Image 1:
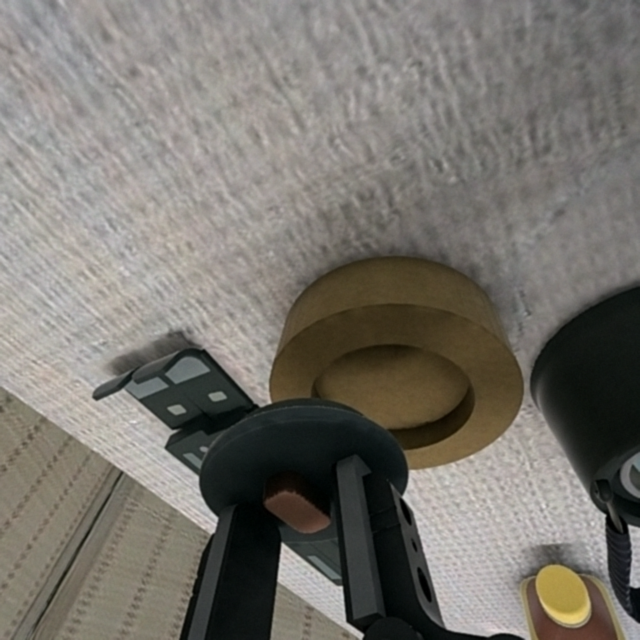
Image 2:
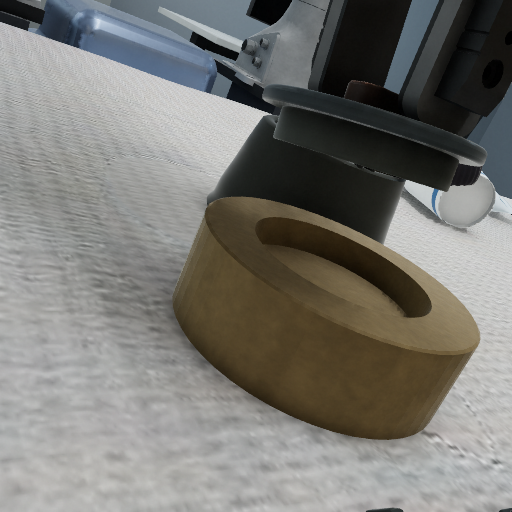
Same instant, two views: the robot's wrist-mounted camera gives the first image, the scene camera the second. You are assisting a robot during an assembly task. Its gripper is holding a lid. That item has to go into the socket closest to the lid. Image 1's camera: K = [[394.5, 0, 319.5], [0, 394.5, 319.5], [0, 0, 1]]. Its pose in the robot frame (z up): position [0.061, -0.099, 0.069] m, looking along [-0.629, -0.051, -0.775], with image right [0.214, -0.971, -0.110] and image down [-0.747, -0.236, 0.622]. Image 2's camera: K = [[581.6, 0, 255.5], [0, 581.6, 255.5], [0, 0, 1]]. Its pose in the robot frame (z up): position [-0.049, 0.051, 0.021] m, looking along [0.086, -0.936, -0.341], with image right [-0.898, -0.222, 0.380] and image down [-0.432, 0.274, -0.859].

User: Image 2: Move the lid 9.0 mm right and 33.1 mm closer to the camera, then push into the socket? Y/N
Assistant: No. That move goes the wrong way. Swing the lid's back end 7° right and 8° closer to the camera, pivoting on its leading end. Shift the lid 9.0 mm right and 33.1 mm farther from the camera. Then push it straight in.
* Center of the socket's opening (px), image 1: [390, 404]
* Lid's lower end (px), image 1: [304, 453]
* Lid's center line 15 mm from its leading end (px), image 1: [305, 496]
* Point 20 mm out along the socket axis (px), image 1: [391, 446]
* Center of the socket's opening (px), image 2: [343, 262]
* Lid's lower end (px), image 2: [358, 164]
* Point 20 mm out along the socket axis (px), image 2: [369, 211]
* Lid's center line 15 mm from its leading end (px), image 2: [377, 110]
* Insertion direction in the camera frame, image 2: [-0.38, 0.86, 0.34]
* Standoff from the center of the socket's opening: 36.9 mm
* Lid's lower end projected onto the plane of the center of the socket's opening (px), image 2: [303, 279]
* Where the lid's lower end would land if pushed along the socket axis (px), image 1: [317, 369]

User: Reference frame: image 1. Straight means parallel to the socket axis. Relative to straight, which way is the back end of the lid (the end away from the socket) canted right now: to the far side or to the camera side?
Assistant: Camera side

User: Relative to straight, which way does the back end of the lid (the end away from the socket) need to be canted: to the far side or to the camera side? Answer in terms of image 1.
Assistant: Far side
